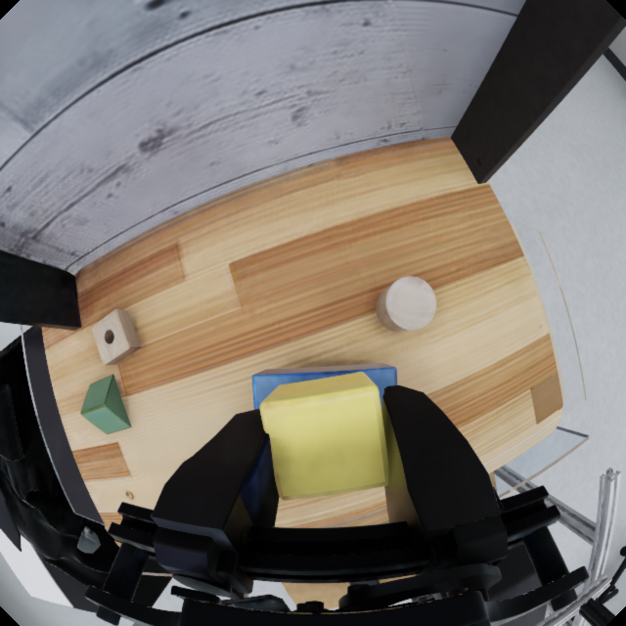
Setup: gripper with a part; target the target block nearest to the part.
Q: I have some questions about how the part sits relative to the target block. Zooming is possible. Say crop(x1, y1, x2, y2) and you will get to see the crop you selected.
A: crop(200, 280, 450, 530)
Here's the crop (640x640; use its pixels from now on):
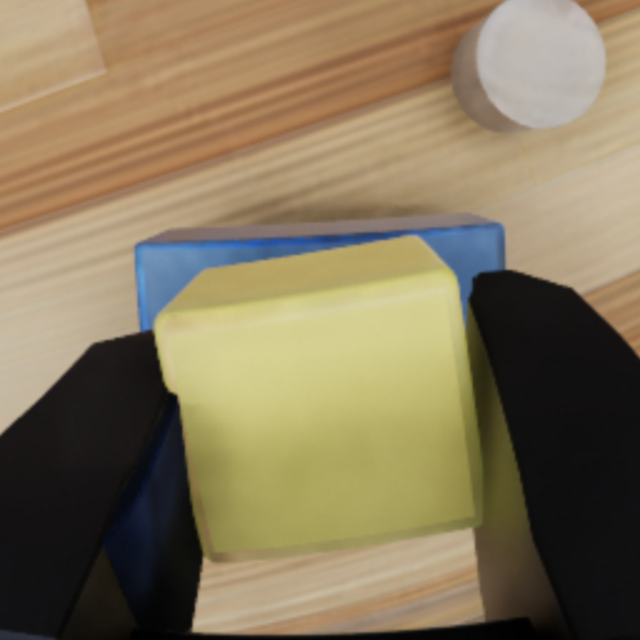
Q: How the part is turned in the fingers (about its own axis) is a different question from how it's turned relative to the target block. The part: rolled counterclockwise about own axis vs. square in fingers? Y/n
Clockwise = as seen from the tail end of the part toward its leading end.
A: Yes
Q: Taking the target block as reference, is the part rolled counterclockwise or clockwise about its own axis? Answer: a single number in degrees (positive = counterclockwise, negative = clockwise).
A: +6
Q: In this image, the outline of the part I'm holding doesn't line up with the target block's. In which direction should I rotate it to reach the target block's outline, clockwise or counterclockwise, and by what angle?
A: Clockwise, 6°.
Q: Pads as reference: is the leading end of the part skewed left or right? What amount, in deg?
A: 0 deg
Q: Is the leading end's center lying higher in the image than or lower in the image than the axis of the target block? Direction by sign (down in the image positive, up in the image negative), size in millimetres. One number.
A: +0.4
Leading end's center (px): [326, 353]
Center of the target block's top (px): [323, 323]
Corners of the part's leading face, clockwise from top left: [199, 268], [420, 232], [449, 430], [237, 462]
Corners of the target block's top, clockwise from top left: [131, 242], [506, 221], [510, 391], [144, 410]
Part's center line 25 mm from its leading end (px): [325, 417]
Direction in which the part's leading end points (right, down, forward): [0.05, 0.08, 1.00]
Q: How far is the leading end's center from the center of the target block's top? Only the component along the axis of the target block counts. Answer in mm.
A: Unclear from nearly end-on: roughly 9 to 22 mm. A look from the side would help.
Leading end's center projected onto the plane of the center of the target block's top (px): [325, 325]
